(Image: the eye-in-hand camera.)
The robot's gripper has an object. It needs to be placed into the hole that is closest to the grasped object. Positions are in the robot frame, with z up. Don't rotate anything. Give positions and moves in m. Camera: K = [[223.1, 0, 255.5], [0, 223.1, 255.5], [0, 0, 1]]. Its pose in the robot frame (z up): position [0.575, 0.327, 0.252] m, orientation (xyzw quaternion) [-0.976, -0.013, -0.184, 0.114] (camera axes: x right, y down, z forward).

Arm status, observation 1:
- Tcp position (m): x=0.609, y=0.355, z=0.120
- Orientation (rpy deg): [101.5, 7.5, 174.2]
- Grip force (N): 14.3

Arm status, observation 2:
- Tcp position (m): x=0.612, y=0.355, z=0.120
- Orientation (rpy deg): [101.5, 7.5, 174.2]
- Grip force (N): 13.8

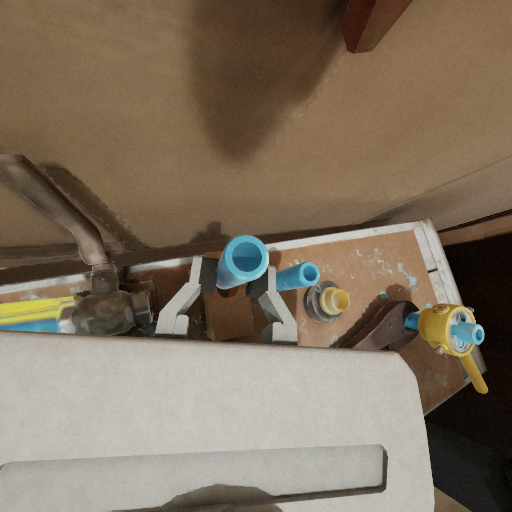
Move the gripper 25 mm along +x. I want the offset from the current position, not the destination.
x=0.025, y=0.000, z=0.000
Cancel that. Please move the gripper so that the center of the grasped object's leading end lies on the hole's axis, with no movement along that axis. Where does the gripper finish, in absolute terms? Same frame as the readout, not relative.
x=0.621, y=0.349, z=0.120
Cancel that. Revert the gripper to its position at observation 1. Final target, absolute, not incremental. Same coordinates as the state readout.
x=0.609, y=0.355, z=0.120
